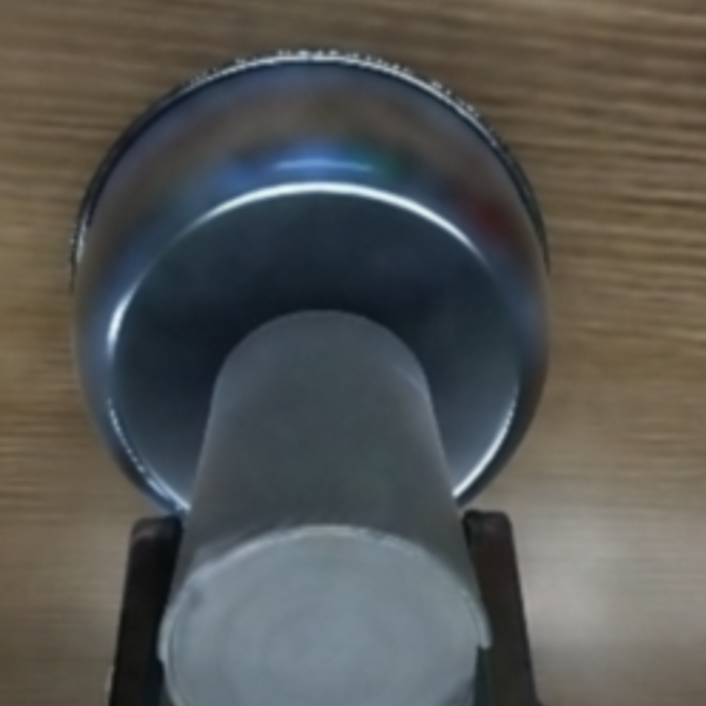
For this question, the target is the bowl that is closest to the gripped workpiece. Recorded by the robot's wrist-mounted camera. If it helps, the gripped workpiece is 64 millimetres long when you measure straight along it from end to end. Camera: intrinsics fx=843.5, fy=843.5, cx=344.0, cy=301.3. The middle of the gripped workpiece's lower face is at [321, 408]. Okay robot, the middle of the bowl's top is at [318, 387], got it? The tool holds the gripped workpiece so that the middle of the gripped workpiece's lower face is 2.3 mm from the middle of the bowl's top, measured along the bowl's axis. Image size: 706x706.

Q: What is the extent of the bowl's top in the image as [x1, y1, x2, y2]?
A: [101, 179, 526, 558]
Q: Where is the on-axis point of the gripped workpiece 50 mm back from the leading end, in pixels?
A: [324, 586]
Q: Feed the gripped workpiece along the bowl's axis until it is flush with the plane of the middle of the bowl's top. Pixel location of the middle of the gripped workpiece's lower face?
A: [321, 402]
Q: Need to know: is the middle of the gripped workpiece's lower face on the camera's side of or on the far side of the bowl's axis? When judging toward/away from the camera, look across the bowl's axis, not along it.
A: Far side
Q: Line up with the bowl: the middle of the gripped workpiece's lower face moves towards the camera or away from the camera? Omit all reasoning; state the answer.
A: Towards
